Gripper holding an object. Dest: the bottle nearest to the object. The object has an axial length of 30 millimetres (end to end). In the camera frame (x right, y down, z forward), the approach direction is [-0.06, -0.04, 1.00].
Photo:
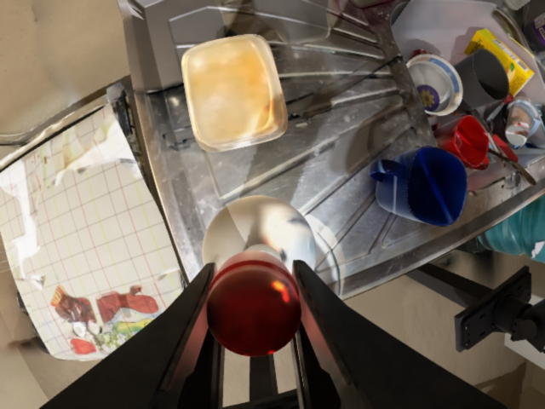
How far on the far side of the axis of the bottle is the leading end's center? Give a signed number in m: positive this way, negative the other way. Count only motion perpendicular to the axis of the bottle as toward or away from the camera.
-0.0033
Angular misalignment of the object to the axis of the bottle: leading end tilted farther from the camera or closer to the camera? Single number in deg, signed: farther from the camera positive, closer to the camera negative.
4
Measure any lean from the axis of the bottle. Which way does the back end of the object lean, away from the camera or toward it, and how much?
Toward the camera, 4 degrees.
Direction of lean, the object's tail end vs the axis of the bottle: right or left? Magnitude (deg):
0°
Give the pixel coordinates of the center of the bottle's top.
(261, 274)
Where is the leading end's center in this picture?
(253, 288)
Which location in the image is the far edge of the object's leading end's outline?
(255, 323)
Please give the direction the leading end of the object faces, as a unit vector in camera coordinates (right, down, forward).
[-0.07, 0.03, 1.00]
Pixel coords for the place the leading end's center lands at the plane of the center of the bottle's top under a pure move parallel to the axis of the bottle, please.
(253, 267)
